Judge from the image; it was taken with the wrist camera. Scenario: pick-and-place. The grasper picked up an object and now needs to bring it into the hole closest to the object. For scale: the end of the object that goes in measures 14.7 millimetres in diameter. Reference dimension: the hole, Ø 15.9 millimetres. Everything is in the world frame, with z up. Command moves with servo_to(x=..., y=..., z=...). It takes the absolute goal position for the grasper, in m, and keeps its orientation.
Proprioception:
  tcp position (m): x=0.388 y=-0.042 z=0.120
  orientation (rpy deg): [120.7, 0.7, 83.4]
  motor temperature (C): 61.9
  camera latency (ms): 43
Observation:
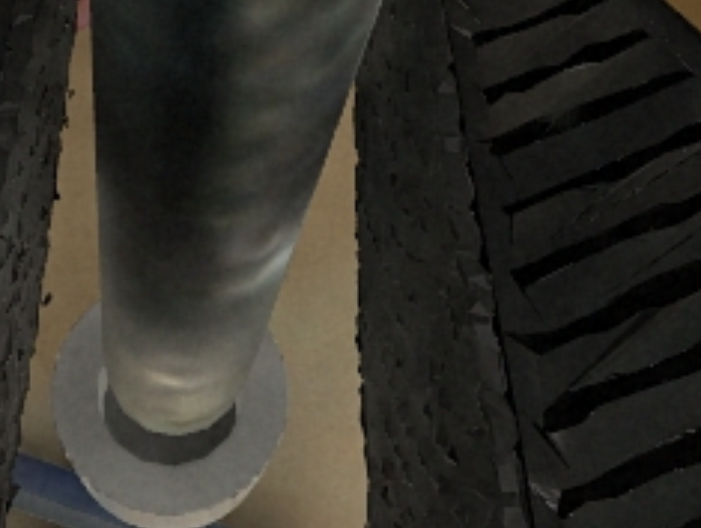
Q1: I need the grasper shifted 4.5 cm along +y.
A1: servo_to(x=0.388, y=0.003, z=0.120)

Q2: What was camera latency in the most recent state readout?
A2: 43 ms
